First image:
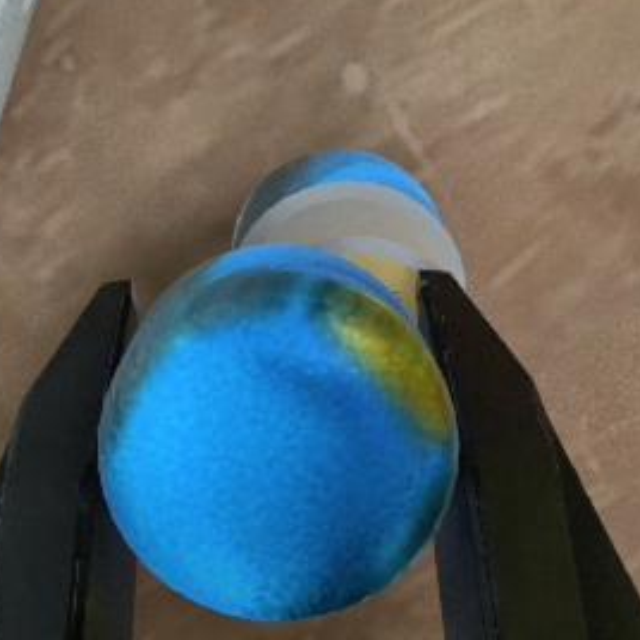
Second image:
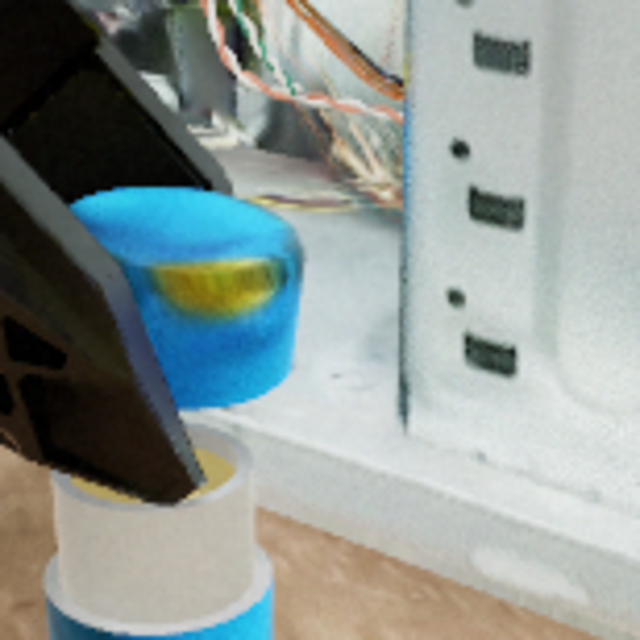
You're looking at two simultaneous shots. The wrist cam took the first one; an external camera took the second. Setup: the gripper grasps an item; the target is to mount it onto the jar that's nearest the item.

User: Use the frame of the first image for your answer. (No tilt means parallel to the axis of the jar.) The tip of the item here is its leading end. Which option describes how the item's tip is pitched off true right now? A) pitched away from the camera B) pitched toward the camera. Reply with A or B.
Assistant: A
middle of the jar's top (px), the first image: x=355, y=345
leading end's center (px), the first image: x=278, y=394
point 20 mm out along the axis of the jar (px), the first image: x=370, y=424
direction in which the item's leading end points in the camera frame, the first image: [0.01, -0.14, 0.99]
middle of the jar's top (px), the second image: x=152, y=463
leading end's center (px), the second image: x=168, y=355
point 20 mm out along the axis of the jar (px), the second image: x=145, y=324
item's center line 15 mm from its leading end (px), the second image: x=177, y=253
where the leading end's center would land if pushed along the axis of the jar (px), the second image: x=171, y=433
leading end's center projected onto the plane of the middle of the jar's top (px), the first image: x=277, y=351
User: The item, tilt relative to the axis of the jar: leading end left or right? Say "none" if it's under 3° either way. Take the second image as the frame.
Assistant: left
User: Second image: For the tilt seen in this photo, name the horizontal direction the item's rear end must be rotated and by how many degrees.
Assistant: Left, 7°
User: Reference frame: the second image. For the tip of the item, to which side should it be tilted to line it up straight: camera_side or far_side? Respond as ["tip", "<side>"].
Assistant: ["tip", "camera_side"]
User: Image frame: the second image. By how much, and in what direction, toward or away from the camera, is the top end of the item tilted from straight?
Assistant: 2° toward the camera
